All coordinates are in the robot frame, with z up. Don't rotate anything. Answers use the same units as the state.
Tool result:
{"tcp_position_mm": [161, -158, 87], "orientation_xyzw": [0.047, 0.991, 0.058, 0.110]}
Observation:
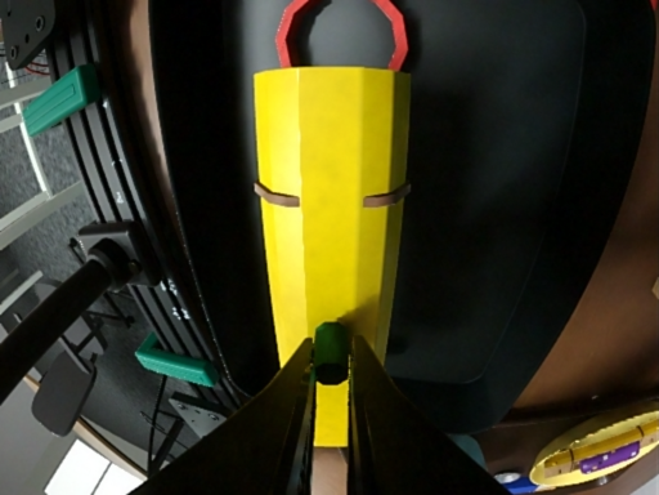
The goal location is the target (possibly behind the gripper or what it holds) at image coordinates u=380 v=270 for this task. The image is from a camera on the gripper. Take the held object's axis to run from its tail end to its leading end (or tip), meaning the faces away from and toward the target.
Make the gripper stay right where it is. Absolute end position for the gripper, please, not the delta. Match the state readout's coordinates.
[161, -158, 87]
